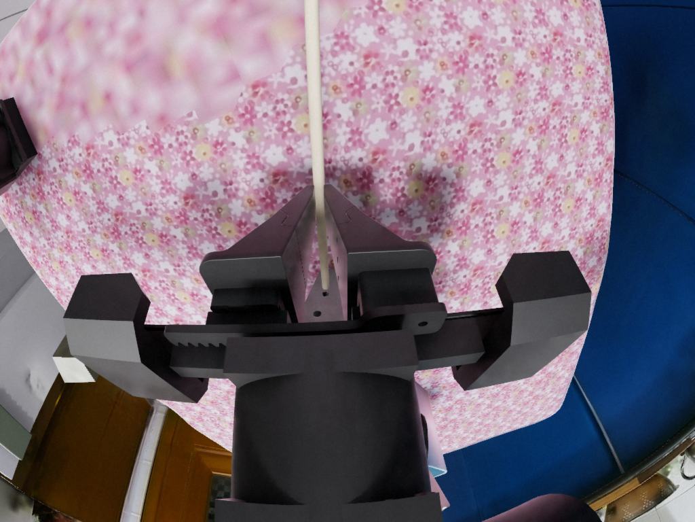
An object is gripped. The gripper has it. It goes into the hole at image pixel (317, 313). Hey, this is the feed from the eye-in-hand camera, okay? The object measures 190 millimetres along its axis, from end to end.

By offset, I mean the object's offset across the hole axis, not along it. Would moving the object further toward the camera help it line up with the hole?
Yes

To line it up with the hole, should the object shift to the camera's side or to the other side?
the camera's side

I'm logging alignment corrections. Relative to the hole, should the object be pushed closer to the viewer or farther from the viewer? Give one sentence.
It should be pushed closer to the viewer.

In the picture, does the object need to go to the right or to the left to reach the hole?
It needs to go to the left.

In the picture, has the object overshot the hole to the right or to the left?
It has overshot to the right.
